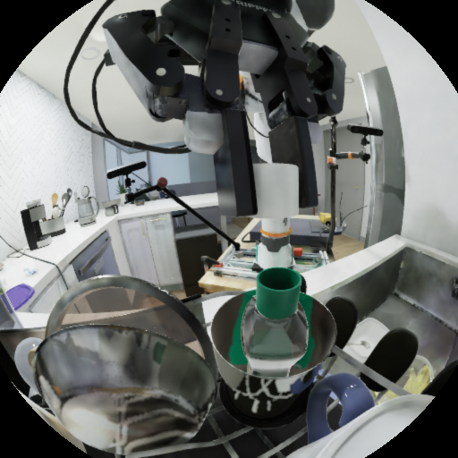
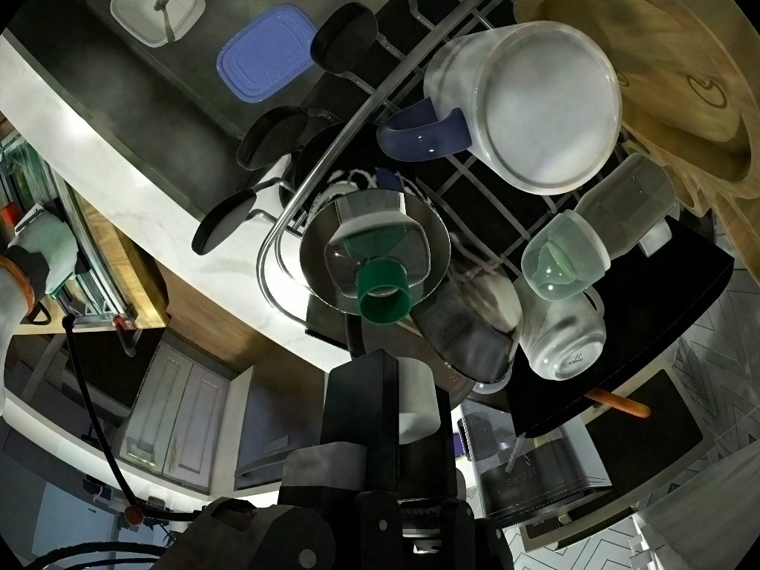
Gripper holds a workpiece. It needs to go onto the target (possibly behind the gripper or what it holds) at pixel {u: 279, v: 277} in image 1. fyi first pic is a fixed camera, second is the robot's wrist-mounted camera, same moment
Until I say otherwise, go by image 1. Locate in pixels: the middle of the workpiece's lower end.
(268, 212)
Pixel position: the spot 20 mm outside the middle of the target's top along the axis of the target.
(281, 234)
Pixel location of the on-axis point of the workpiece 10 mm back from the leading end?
(268, 187)
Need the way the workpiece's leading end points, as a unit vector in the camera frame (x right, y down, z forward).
[0.04, 0.97, 0.25]
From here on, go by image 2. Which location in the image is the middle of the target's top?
(385, 306)
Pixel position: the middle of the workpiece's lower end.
(395, 379)
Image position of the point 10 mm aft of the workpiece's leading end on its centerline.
(398, 406)
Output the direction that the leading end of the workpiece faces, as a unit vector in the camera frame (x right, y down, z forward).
[-0.04, -0.63, 0.78]
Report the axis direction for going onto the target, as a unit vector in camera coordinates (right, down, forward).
[-0.09, -0.63, 0.77]
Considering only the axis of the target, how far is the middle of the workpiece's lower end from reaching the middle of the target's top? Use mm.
28.8 mm
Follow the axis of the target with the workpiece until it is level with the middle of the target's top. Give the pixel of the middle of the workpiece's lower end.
(386, 315)
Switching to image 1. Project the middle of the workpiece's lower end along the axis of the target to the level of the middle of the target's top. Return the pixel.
(267, 277)
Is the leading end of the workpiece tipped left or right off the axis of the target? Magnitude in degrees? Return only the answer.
1° left
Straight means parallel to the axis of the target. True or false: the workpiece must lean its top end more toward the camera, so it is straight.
True
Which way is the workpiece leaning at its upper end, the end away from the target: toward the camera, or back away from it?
Back away from it
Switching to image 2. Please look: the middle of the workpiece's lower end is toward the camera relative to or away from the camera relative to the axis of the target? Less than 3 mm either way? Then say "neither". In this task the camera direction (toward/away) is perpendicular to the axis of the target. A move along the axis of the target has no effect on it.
Away
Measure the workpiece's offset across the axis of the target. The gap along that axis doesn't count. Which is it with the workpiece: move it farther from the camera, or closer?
Move it closer to the camera, 5.1 mm.
